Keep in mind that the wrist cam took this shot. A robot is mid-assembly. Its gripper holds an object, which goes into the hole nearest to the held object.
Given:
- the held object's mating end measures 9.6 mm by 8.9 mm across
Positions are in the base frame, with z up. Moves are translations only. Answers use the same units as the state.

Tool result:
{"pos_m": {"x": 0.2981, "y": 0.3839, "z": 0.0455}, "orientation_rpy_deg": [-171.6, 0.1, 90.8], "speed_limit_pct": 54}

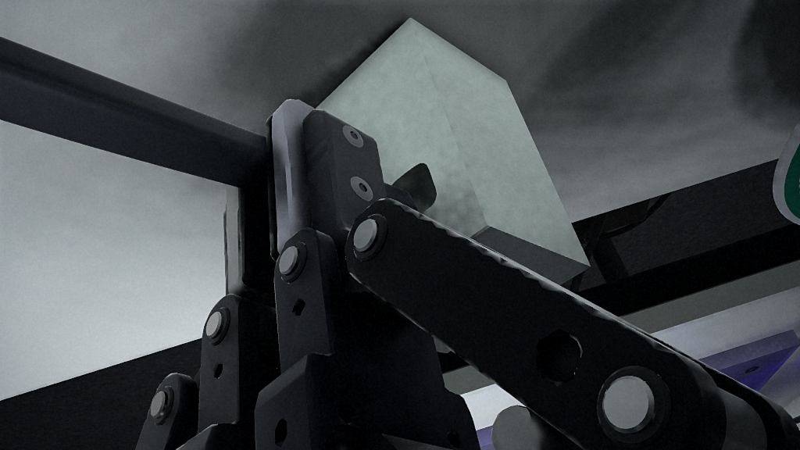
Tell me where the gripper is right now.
{"x": 0.2981, "y": 0.3839, "z": 0.0455}

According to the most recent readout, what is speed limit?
54%
